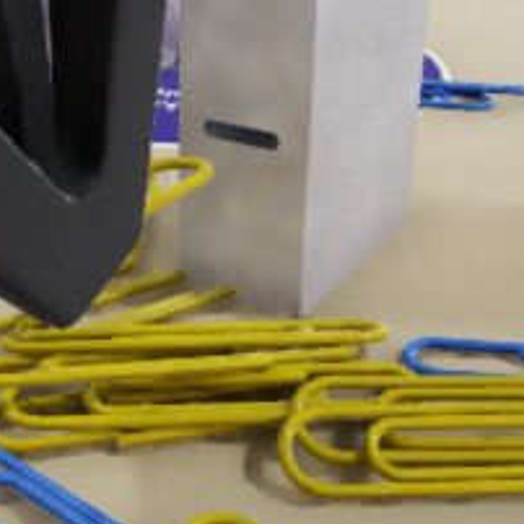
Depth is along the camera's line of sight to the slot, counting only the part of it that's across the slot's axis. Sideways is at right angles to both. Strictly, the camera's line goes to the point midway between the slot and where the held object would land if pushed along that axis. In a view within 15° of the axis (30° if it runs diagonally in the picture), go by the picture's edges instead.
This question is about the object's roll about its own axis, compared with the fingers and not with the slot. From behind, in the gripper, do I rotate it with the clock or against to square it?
with
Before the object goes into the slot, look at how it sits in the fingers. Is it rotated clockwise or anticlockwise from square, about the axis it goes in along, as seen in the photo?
It's rotated anticlockwise from square.
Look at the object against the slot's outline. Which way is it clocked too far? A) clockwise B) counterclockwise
B
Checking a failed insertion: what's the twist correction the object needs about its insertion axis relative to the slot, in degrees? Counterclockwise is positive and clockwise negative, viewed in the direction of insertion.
-7.9°
